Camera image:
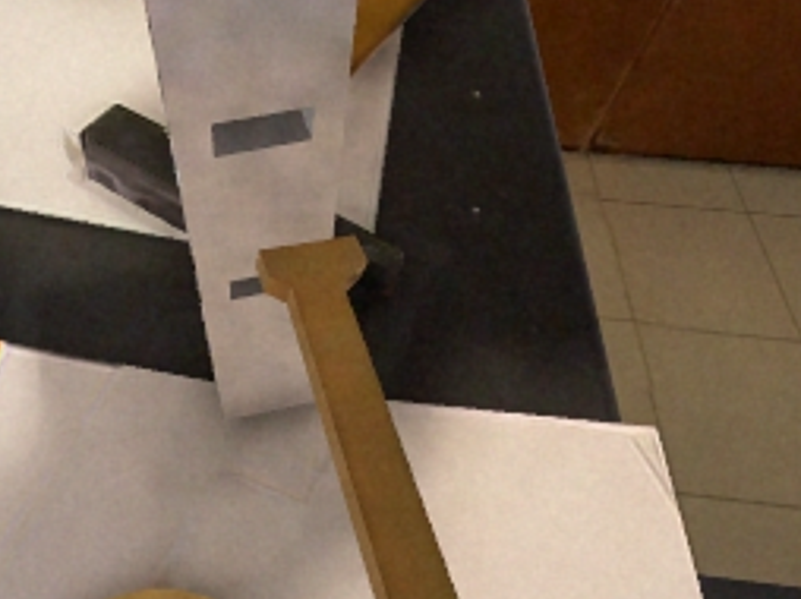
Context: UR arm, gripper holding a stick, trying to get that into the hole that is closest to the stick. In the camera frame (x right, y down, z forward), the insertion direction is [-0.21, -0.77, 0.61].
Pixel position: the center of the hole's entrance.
(263, 132)
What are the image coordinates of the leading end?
(305, 250)
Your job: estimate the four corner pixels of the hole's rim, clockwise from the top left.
(209, 124), (315, 105), (313, 139), (213, 157)
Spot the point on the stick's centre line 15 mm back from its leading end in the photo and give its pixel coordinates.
(353, 391)
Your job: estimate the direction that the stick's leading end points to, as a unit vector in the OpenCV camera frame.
[-0.22, -0.77, 0.60]
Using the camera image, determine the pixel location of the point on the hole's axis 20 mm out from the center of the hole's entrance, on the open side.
(304, 264)
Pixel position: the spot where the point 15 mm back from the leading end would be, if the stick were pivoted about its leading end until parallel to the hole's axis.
(350, 391)
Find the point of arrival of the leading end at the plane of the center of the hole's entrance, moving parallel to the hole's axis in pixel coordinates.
(259, 106)
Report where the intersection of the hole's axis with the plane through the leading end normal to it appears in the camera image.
(307, 274)
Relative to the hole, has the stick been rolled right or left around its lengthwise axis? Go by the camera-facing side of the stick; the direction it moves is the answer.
Right
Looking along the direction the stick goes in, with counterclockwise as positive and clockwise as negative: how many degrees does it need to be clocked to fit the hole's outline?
6°
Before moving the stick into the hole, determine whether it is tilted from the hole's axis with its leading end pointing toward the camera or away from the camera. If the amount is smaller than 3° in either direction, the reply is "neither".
neither
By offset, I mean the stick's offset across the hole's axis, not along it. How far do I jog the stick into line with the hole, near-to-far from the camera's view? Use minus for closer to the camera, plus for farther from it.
+4.4 mm
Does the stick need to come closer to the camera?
No.
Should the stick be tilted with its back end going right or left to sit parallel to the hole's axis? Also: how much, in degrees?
Left, 1°
